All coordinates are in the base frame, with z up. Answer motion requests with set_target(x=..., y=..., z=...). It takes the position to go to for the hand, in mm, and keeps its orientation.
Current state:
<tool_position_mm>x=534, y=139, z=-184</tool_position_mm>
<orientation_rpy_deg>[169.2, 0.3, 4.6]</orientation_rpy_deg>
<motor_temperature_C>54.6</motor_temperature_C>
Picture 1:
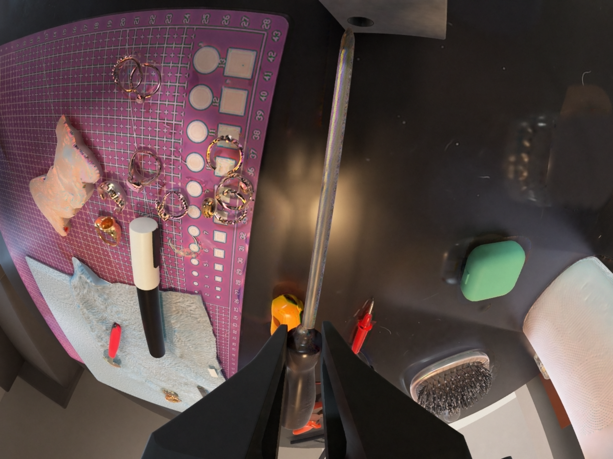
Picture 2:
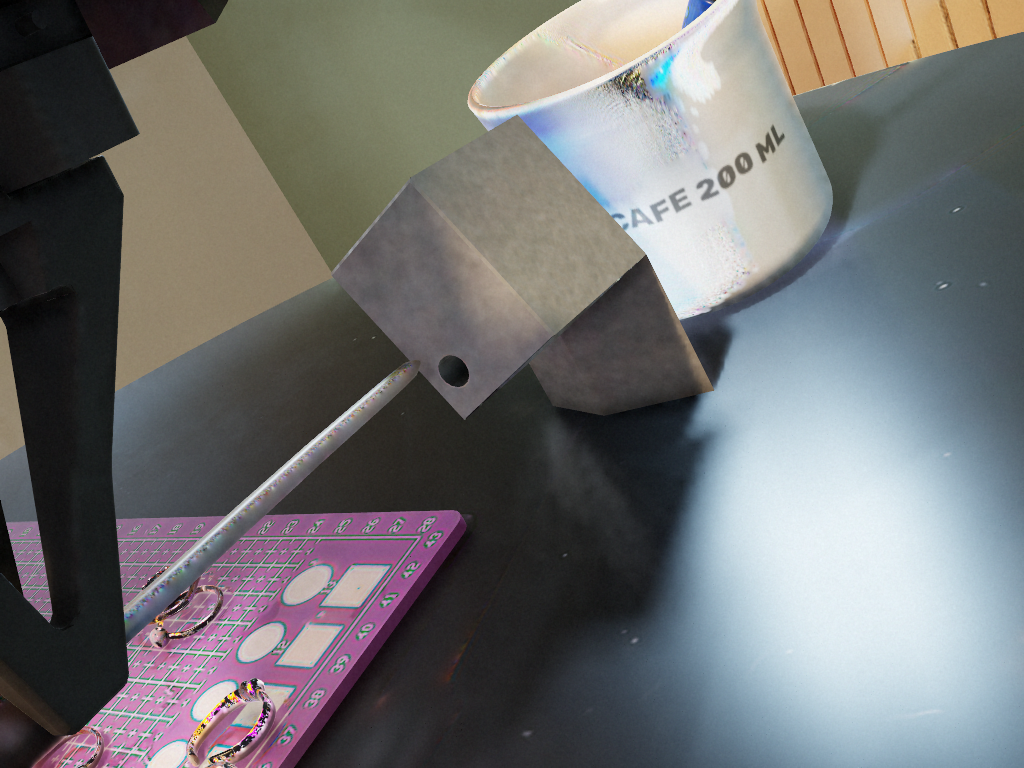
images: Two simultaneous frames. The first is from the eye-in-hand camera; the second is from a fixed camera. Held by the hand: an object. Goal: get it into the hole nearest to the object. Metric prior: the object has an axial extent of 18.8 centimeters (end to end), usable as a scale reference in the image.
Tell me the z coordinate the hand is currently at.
-184 mm
